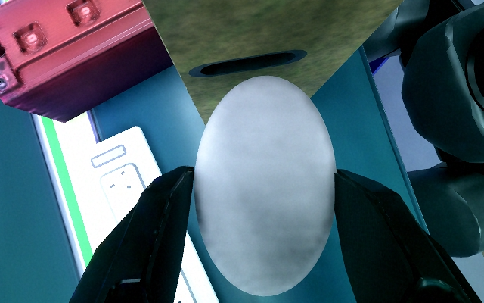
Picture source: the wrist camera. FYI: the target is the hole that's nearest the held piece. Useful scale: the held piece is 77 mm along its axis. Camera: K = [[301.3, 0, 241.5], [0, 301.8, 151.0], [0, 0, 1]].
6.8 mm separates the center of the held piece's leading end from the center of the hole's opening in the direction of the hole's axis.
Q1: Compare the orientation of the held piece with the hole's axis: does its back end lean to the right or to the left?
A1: left

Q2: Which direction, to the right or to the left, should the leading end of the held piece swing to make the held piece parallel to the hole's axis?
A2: left

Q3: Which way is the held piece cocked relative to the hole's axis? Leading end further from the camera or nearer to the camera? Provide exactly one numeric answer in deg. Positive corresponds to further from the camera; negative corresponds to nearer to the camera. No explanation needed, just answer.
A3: 7

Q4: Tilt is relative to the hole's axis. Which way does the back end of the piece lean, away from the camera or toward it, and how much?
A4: Toward the camera, 7 degrees.

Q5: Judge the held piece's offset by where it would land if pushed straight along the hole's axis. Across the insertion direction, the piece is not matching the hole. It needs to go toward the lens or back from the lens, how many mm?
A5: Back from the lens, 2 mm.

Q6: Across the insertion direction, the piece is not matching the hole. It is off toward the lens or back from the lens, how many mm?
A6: Toward the lens, 2 mm.

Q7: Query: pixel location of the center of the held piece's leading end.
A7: (267, 76)

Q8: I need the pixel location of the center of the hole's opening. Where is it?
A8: (248, 64)

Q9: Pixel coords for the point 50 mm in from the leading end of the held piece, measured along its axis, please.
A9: (264, 212)

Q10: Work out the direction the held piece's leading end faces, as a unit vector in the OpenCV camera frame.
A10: [0.03, -0.98, 0.18]

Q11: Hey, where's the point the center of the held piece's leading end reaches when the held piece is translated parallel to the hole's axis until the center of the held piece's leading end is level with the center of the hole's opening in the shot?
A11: (264, 58)
